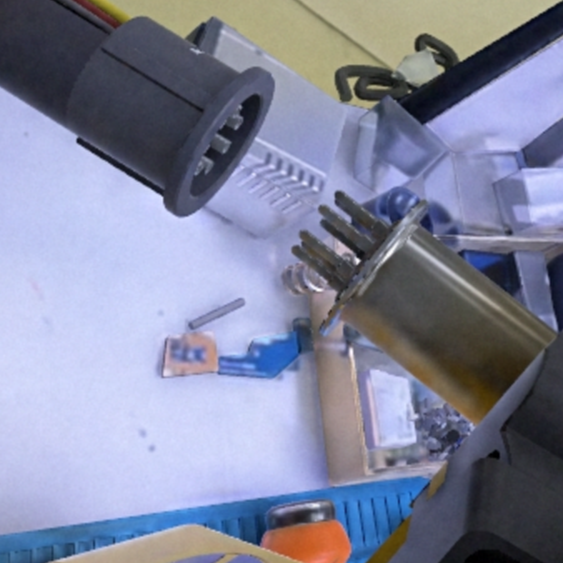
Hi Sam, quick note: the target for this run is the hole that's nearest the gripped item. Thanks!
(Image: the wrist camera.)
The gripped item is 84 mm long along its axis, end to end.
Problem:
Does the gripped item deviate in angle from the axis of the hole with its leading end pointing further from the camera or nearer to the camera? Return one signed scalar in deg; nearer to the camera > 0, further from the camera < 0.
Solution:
-1
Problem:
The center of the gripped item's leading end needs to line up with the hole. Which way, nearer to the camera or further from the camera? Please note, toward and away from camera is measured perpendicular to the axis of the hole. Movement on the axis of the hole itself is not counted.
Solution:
further
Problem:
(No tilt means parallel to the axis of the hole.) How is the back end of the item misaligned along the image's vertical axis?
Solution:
Tilted down
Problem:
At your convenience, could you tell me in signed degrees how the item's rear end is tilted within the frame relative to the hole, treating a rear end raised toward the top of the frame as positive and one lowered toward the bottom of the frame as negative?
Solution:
-6°
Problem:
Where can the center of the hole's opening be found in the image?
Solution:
(227,146)
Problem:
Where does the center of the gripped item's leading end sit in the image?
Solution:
(315,219)
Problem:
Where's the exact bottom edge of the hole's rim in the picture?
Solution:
(193,197)
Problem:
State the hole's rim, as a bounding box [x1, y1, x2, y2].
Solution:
[191, 95, 261, 197]
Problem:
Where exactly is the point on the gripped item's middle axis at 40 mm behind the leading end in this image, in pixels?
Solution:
(498,363)
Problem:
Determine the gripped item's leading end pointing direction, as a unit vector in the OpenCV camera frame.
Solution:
[-0.79, -0.61, 0.07]
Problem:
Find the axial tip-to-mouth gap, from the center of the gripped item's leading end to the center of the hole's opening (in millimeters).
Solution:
20.4 mm
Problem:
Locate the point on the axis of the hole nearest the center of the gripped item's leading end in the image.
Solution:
(325,206)
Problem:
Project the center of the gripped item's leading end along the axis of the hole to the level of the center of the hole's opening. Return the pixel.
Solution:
(216,158)
